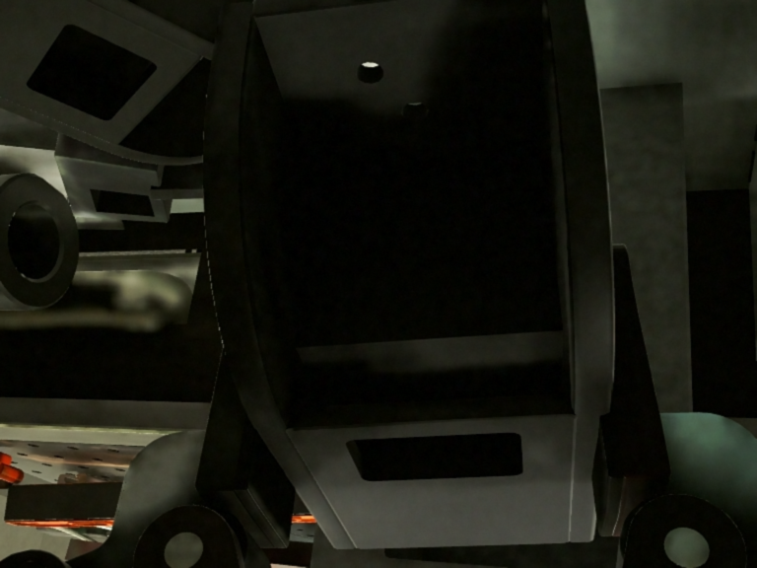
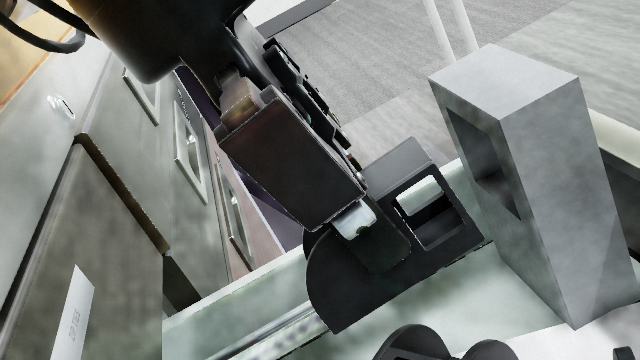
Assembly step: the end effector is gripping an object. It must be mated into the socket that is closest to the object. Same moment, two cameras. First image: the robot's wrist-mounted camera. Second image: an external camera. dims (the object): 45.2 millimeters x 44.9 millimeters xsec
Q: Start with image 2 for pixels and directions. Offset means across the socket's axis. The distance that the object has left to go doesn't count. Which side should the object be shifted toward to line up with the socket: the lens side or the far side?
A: the far side
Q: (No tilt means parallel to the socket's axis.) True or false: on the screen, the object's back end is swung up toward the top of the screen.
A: False
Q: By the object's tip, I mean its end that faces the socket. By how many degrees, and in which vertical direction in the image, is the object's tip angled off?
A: 5° up
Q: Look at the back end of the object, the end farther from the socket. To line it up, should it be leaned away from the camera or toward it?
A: Toward it
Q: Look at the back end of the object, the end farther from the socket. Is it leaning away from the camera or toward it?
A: Away
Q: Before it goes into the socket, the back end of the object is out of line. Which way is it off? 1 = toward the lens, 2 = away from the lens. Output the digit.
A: 2
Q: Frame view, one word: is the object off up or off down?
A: down
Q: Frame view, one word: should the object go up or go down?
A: up
